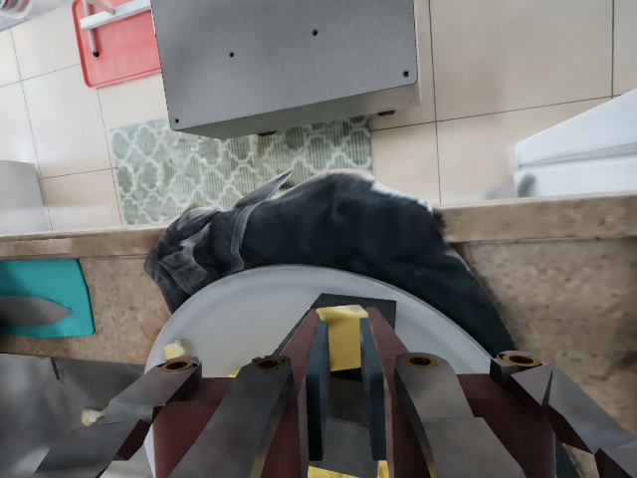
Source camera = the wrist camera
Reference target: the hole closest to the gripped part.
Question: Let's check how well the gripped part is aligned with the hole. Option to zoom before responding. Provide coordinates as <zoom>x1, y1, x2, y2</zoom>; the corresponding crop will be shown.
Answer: <zoom>240, 260, 440, 460</zoom>
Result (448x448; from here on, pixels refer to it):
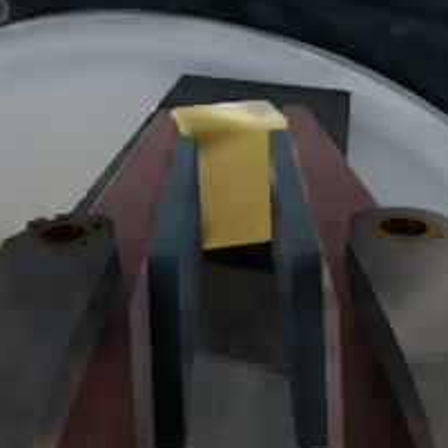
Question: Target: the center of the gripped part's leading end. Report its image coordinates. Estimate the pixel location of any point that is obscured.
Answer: x=230, y=227
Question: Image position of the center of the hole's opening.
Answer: x=231, y=238
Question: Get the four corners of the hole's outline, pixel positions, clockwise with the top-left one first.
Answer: x=185, y=207, x=297, y=223, x=285, y=275, x=160, y=255
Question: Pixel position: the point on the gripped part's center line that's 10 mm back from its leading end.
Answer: x=230, y=170
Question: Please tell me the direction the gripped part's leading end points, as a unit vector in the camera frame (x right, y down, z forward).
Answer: [0.02, 0.99, 0.14]
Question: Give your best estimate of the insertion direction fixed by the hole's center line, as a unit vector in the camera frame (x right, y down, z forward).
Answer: [-0.01, 0.99, 0.17]
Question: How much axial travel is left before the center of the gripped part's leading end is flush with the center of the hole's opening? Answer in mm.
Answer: 8.5 mm
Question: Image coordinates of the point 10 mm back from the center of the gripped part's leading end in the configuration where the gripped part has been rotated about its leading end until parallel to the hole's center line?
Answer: x=232, y=171
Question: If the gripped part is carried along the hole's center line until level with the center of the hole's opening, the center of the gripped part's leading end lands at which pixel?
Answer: x=229, y=273
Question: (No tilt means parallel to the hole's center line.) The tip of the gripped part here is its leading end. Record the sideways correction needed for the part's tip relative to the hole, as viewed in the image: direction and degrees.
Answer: Left, 2°
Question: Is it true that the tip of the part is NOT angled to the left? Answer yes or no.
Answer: yes
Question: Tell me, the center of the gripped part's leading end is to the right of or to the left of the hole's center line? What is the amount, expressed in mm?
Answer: 0.2 mm left
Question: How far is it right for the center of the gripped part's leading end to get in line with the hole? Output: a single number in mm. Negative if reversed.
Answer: +0.2
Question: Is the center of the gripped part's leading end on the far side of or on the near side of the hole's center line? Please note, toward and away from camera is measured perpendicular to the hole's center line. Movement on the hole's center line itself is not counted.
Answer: Near side
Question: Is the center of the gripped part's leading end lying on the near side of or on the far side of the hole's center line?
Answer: Near side
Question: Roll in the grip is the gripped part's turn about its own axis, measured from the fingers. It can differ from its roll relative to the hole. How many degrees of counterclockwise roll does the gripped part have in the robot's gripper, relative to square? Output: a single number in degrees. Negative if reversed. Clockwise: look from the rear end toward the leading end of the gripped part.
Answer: +16
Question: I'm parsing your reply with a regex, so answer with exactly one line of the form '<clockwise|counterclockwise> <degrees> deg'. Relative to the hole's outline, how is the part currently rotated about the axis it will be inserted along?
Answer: counterclockwise 27 deg
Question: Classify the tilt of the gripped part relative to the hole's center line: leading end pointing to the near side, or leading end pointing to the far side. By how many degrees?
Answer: 1 deg to the near side
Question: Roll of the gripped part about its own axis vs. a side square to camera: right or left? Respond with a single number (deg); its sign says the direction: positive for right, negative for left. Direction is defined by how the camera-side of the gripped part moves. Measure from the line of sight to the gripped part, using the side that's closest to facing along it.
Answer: +16
